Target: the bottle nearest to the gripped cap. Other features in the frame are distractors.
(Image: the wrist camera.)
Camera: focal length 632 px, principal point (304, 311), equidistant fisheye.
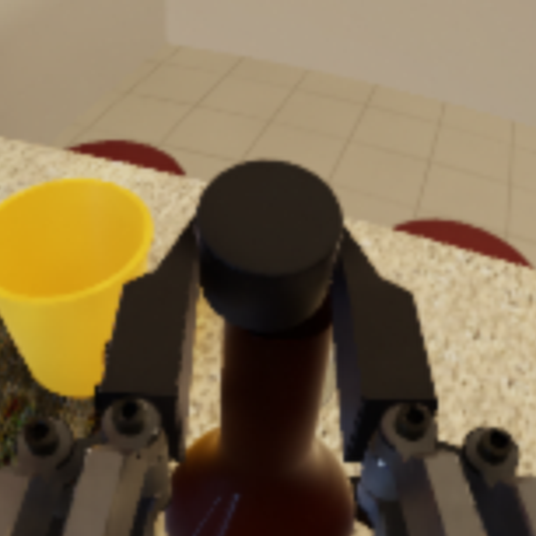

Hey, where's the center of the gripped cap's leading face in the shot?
(263, 273)

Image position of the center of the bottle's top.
(281, 296)

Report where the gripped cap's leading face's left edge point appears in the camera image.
(199, 267)

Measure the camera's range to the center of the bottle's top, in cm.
15.2 cm

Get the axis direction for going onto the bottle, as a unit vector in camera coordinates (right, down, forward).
[-0.10, 0.68, 0.73]

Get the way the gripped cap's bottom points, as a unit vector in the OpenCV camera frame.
[-0.11, 0.48, 0.87]

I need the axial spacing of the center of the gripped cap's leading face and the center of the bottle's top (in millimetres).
5

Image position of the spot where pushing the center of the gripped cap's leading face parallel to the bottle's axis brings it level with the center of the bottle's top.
(262, 289)

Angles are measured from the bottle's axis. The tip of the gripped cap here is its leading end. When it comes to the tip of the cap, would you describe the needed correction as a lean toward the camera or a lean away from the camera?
Toward

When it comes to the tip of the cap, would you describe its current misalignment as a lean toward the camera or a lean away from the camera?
Away

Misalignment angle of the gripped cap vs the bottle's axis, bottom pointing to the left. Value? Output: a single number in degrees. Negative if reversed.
1

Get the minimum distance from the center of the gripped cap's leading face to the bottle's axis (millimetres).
5
